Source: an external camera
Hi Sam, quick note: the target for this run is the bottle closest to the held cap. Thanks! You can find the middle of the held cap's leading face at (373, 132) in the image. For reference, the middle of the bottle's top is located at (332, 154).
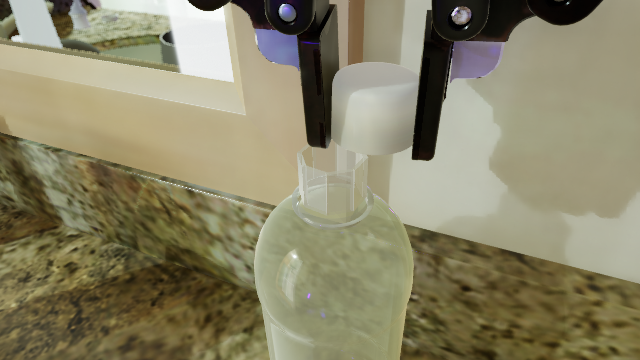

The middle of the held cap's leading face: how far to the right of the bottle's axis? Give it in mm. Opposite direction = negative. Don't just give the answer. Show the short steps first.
Leading end at (373, 132), bottle at (332, 154)
Gap along the axis ≈ 4.4 mm
Pushed straight on, it lands at (372, 144)
Its miss has a component of 40.1 px to the right
Scale that way ≈ 3.1 px/mm
Offset = 40.1 / 3.1 = 12.9 mm
So: +12.9
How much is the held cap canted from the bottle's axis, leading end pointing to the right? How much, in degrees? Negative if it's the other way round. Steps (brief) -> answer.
Leading end at (373, 132)
10 mm back along its center line: (375, 104)
If it were straight, that would be at (374, 104)
The difference has a component of 0.7 px to the right
At about 3.25 px/mm, that's 0.7 / 3.25 = 0.2 mm
Its upper end leans asin(0.2 / 10) = 1° that way, so its leading end points to the left
So: -1
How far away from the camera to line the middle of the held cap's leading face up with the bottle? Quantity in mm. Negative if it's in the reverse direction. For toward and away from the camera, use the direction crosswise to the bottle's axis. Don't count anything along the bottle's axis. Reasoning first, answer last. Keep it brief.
Leading end at (373, 132), bottle at (332, 154)
Gap along the axis ≈ 4.4 mm
Pushed straight on, it lands at (372, 144)
Its miss has a component of 10.7 px further from the camera
Scale that way ≈ 1.61 px/mm
Offset = 10.7 / 1.61 = 6.6 mm
So: -6.6
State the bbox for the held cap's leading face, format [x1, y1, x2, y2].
[329, 113, 417, 155]
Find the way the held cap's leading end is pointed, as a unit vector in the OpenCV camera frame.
[0.01, 0.82, 0.57]
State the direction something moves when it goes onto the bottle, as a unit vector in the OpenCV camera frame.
[0.03, 0.82, 0.58]
